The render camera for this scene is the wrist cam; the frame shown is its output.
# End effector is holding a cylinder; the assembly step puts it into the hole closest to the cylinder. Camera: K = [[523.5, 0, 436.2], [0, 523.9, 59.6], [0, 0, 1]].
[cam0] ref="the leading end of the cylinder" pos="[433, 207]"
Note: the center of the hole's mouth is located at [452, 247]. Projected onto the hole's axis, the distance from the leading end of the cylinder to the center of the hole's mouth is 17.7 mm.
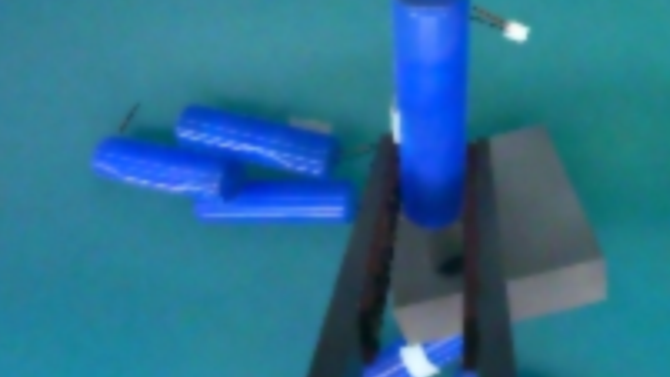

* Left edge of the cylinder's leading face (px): [402, 212]
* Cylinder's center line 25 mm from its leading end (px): [432, 139]
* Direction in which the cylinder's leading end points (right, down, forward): [0.01, 0.87, 0.50]
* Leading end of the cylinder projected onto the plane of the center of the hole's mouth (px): [445, 243]
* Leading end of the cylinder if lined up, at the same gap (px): [440, 211]
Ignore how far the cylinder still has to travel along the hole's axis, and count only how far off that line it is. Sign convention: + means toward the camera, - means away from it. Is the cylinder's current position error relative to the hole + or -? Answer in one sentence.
The error is -.
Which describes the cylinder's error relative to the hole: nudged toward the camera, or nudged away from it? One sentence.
It's nudged away from the camera.
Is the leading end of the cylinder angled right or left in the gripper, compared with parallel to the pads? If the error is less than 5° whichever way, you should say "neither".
neither
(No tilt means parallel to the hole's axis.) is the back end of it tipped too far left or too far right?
right
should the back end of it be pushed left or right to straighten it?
left
